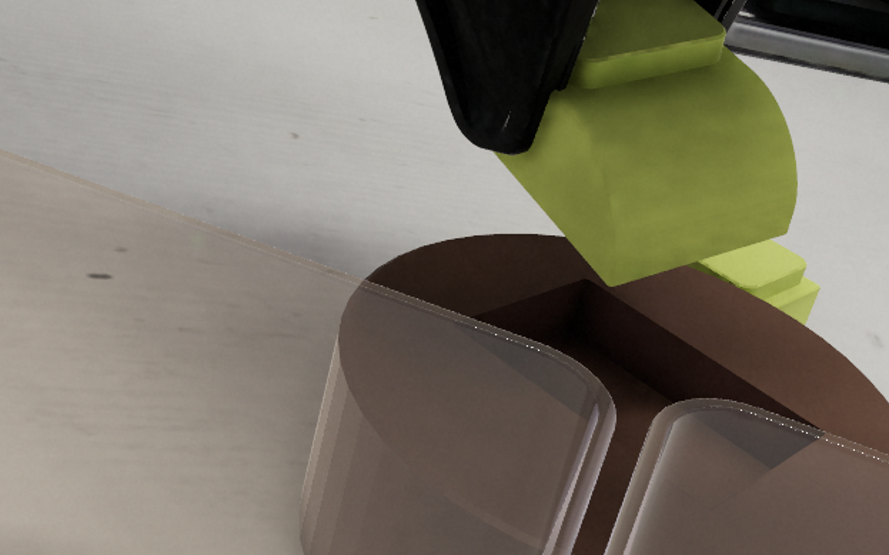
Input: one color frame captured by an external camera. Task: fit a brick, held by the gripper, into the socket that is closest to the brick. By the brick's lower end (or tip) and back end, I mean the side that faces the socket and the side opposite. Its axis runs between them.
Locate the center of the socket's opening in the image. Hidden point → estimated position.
(640, 379)

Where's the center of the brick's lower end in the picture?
(613, 165)

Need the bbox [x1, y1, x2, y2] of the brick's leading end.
[447, 67, 788, 289]

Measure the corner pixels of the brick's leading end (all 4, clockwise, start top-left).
(447, 100), (616, 67), (788, 234), (609, 289)

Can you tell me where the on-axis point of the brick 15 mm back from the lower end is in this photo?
(629, 82)

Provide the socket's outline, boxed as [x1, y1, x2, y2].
[450, 278, 826, 509]

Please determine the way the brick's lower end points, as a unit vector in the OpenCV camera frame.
[-0.17, 0.77, 0.62]

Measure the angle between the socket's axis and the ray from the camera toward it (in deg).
59.9°

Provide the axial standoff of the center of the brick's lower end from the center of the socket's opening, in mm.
24.8 mm

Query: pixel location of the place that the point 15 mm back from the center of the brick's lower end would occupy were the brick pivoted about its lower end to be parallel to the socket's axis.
(641, 75)

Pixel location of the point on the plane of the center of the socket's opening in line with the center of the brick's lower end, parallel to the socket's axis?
(570, 302)

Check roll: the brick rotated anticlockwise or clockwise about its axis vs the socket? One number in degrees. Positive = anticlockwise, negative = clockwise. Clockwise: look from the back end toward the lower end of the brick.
-16.1

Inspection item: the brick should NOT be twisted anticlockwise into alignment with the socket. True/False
False

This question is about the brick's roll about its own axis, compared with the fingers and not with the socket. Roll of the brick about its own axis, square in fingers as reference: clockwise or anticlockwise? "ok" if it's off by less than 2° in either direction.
clockwise

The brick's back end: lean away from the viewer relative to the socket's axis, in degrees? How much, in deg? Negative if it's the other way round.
-13.9

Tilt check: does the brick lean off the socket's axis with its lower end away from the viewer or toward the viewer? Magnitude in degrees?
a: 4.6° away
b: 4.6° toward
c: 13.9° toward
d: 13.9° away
d

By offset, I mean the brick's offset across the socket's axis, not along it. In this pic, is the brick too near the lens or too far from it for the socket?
Too far

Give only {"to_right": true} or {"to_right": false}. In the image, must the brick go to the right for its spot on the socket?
{"to_right": true}

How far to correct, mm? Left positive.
-14.1 mm

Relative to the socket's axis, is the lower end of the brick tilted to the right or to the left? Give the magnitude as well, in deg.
right, 4.6°
